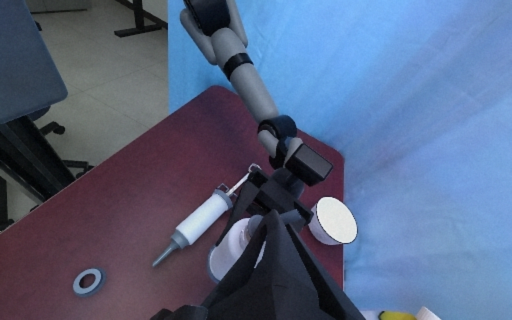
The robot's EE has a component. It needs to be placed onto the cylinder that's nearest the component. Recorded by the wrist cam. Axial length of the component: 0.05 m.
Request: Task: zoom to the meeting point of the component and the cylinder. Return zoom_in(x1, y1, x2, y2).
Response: zoom_in(230, 170, 330, 270)
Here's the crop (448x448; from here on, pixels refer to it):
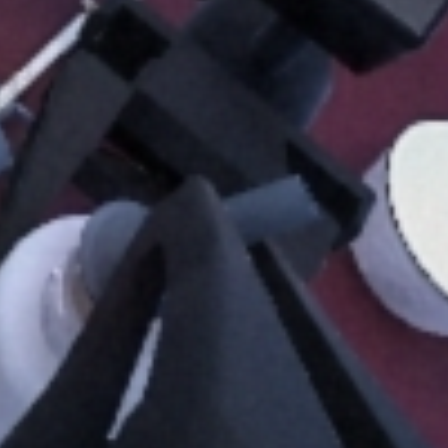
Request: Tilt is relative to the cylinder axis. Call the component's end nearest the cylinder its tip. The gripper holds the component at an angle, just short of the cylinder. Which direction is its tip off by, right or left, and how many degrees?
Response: Left, 14 degrees
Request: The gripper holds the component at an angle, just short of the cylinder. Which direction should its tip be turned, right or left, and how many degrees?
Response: Right, 14 degrees
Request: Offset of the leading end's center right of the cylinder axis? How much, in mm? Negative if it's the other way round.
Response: -2
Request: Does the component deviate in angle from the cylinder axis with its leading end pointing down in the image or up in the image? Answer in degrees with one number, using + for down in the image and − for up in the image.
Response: -4
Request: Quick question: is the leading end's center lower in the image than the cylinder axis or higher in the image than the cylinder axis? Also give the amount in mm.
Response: Higher, 3 mm
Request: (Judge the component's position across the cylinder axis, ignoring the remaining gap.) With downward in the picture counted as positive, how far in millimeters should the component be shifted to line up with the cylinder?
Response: +3 mm
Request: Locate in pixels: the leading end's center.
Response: [128, 262]
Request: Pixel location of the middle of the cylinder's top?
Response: [118, 294]
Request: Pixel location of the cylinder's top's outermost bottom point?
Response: [118, 364]
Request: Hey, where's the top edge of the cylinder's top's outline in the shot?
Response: [118, 231]
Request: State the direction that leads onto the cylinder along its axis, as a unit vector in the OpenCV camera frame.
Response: [-0.35, 0.59, 0.73]
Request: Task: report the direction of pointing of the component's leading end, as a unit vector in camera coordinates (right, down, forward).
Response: [-0.56, 0.47, 0.68]
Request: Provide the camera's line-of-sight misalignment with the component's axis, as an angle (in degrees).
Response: 37°
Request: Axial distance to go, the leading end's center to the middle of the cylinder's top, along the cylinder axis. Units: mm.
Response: 10 mm
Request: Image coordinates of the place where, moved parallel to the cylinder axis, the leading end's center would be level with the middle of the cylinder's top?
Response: [110, 277]
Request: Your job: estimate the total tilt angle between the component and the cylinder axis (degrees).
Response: 14°
